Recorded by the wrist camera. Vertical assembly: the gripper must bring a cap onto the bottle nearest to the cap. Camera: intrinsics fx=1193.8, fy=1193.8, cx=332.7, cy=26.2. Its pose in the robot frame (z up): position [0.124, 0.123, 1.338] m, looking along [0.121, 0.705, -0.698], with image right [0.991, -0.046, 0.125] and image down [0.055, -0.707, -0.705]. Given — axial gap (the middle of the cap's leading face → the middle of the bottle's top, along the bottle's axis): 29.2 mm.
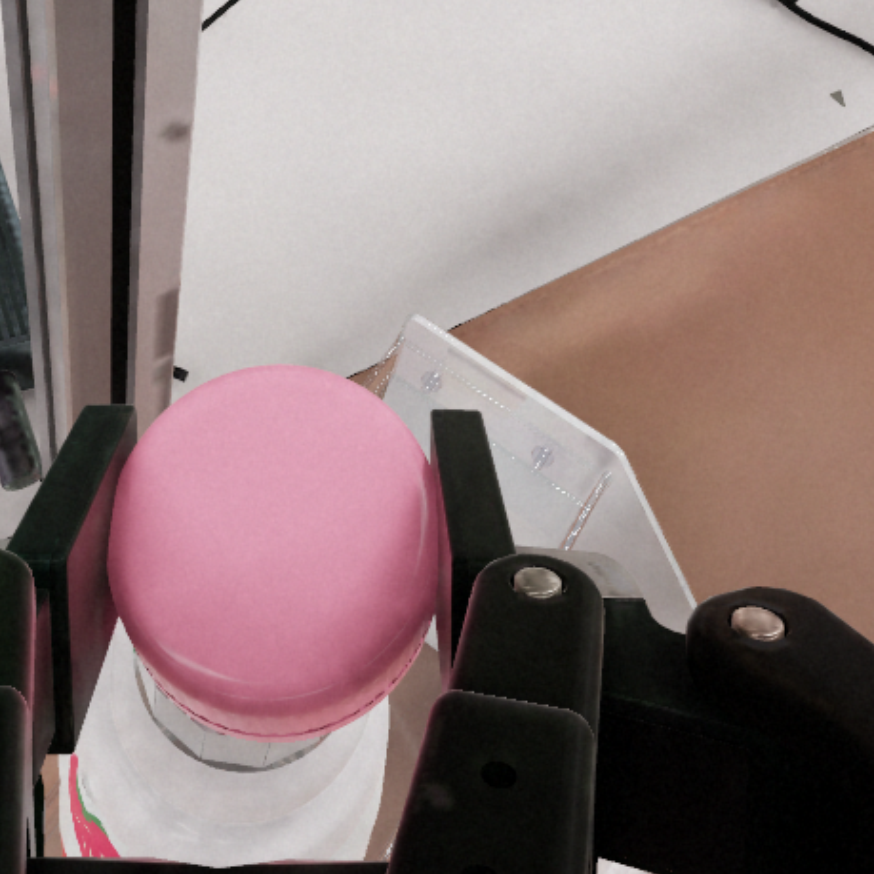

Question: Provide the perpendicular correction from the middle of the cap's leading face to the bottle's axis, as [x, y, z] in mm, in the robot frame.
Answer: [-0.8, 4.3, 0.0]
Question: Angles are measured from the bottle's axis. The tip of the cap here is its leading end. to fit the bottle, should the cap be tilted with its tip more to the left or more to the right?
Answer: left
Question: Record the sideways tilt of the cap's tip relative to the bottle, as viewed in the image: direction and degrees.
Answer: Right, 7°
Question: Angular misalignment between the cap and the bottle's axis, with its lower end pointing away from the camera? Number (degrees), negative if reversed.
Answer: 7
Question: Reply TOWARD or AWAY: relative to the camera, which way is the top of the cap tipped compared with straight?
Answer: TOWARD
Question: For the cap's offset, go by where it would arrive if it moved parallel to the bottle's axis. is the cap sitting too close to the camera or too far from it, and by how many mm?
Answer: too close to the camera, 4.0 mm
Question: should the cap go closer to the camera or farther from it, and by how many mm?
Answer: farther from the camera, 4.0 mm
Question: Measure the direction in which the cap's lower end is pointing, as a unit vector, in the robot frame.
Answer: [0.14, 0.09, -0.99]
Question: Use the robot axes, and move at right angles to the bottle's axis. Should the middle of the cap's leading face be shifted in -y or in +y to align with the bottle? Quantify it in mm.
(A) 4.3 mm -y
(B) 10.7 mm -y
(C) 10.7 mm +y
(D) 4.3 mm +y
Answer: D
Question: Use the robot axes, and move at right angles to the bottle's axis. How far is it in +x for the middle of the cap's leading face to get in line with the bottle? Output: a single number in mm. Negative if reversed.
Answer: -0.8
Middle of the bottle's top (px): x=256, y=608
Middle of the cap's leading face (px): x=280, y=560
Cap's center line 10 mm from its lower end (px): x=276, y=535
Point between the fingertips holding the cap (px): x=284, y=475
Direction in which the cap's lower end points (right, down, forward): [0.01, 0.64, 0.77]
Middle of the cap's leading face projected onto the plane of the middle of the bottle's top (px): x=261, y=640
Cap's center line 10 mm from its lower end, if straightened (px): x=288, y=527
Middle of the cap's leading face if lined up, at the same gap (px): x=274, y=526
